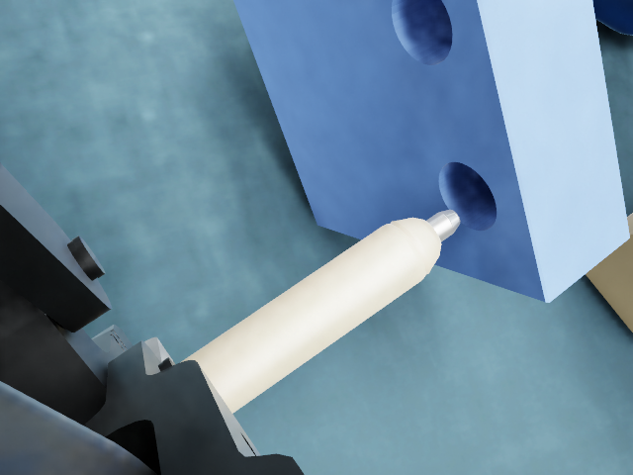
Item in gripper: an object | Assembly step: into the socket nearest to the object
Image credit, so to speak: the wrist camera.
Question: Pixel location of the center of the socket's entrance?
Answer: (466, 196)
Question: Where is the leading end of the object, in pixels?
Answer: (455, 216)
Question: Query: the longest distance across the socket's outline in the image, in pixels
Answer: 77
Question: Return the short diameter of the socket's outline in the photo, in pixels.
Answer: 45
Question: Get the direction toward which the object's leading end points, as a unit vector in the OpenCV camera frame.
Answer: [0.82, -0.54, 0.19]
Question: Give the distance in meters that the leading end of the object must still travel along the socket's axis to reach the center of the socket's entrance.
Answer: 0.0047 m
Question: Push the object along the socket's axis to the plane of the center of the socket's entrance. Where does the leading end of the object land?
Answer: (472, 204)
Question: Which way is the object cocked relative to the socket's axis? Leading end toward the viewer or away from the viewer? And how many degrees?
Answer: 12.3° toward
